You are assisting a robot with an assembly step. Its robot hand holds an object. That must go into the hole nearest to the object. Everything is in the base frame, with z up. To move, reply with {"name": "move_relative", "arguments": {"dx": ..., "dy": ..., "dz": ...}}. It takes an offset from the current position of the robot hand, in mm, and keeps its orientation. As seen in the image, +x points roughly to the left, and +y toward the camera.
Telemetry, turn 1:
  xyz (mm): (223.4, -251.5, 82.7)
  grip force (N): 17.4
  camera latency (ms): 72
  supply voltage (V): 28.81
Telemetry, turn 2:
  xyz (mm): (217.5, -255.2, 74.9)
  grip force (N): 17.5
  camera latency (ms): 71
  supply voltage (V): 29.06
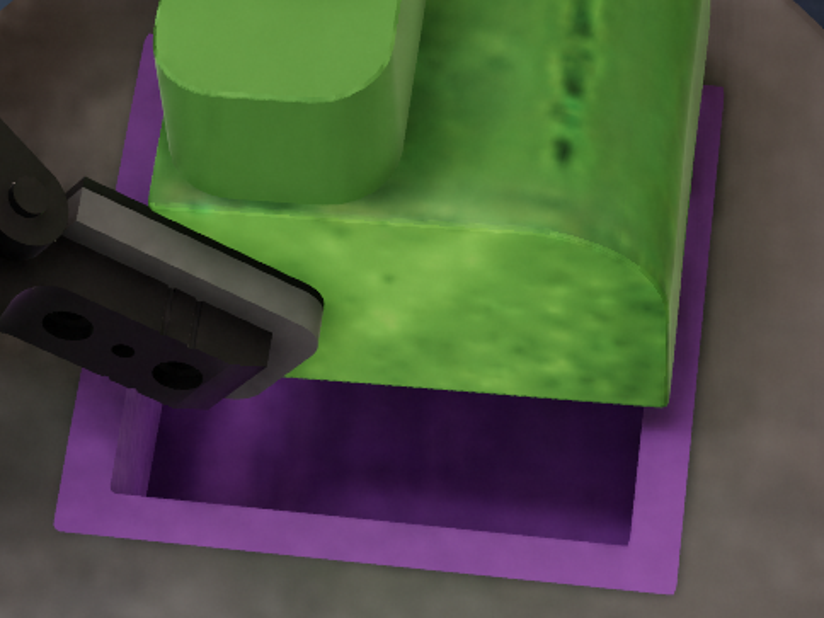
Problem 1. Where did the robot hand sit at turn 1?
(223.4, -251.5, 82.7)
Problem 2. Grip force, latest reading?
17.5 N
